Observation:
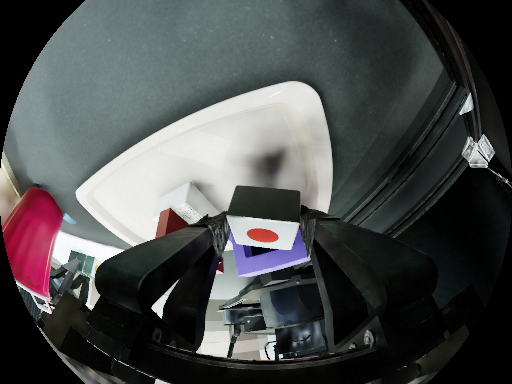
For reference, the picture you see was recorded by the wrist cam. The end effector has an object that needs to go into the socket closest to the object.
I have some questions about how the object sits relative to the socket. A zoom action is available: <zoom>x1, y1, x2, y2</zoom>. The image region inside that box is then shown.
<zoom>210, 150, 330, 270</zoom>
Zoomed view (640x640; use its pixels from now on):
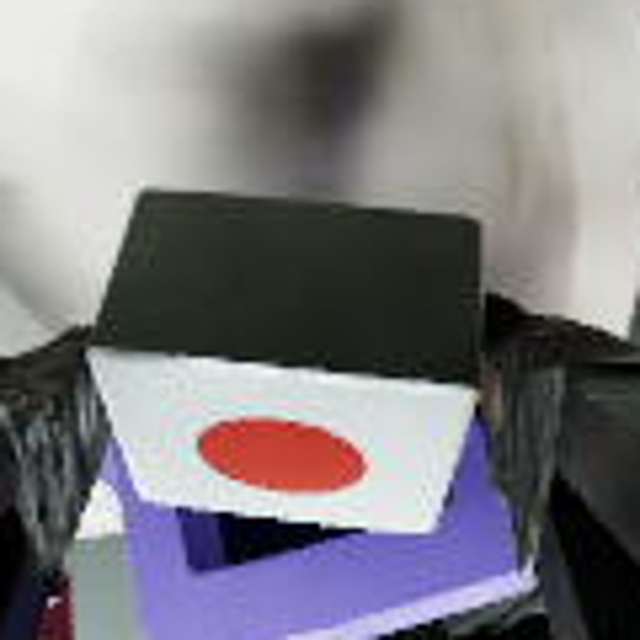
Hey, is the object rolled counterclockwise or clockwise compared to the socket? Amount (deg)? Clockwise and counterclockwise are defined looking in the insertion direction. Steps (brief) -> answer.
Across its leading end, its midline runs from [155, 433] to [439, 464]
Matched to the socket, that would run from [153, 477] to [433, 419]
So it's rolled about 20° clockwise
Final answer: 20 degrees clockwise
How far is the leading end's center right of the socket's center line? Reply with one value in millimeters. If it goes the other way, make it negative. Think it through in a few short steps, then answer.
Leading end at [295, 450], socket at [301, 470]
Gap along the axis ≈ 12.4 mm
Pushed straight in, it lands at [314, 470]
Its miss has a component of 13.3 px right
Scale that way ≈ 6.98 px/mm
Offset = 13.3 / 6.98 = 1.9 mm
Final answer: 1.9
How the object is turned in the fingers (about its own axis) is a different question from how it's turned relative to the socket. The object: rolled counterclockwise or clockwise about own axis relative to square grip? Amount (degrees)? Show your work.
Across its leading end, its midline runs from [155, 433] to [439, 464]
Square in the fingers, that would run from [152, 450] to [438, 445]
So it's rolled about 8° clockwise
Final answer: 8 degrees clockwise
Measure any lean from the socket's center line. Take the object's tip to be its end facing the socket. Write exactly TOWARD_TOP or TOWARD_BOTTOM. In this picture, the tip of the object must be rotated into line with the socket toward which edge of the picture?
TOWARD_TOP
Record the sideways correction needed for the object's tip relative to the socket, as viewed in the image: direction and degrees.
Right, 11°
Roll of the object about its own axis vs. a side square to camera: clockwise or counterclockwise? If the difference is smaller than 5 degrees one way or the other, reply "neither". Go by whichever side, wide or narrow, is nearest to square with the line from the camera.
Clockwise
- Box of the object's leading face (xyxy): [138, 368, 443, 537]
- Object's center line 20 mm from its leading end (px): [290, 368]
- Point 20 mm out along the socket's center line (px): [266, 436]
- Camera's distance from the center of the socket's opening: 13.4 cm
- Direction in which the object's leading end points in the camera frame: [0.07, 0.65, 0.76]
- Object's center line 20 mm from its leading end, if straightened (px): [255, 407]
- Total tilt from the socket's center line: 17 degrees
